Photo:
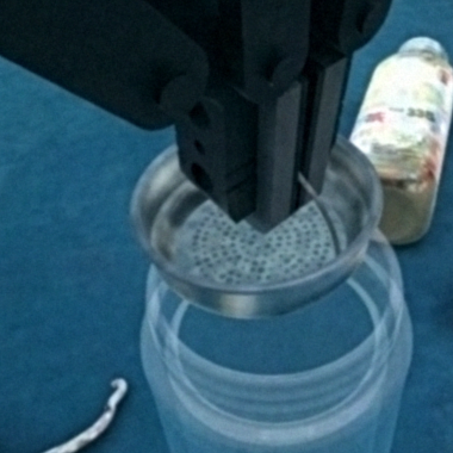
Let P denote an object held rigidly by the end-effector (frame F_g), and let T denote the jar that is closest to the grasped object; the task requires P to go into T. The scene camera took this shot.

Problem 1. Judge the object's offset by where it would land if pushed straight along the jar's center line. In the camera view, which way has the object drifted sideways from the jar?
To the left
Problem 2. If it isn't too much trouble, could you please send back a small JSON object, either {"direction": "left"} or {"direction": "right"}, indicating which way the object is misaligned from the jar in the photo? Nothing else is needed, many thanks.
{"direction": "left"}
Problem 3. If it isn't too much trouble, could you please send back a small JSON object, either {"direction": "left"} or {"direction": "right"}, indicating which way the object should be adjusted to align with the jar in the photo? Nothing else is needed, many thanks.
{"direction": "right"}
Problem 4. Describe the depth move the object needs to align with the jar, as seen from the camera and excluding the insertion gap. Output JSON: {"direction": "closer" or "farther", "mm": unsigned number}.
{"direction": "closer", "mm": 1.8}
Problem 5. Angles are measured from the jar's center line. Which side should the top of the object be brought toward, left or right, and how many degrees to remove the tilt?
Right, 2.1°
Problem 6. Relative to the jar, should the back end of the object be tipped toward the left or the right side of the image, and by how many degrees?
Toward the right side, 2.1 degrees
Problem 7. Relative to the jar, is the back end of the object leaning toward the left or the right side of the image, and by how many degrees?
Toward the left side, 2.1 degrees
